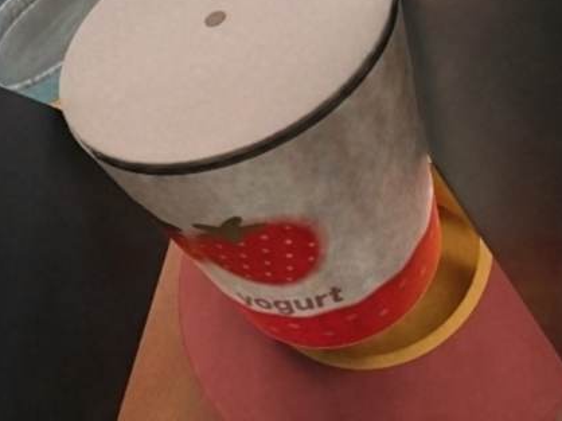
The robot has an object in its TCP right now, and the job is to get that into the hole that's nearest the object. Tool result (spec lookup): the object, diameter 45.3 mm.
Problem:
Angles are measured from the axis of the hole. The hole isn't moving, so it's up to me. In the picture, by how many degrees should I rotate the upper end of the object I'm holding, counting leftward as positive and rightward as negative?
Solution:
5°
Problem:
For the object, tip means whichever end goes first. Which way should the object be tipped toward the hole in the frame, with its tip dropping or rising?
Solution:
rising
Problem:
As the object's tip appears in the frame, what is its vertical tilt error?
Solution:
Tip tilted down
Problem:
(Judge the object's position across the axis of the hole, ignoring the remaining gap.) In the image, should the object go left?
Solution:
No
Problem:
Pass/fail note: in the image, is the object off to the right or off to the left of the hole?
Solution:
Off to the left
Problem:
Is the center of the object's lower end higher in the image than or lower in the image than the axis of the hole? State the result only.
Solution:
Lower
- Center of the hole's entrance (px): (363, 243)
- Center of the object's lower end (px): (329, 241)
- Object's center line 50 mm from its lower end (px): (245, 79)
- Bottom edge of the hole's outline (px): (374, 355)
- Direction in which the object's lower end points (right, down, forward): [0.31, 0.57, 0.76]
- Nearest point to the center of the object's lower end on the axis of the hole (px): (352, 227)
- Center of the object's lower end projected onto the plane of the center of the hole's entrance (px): (340, 256)
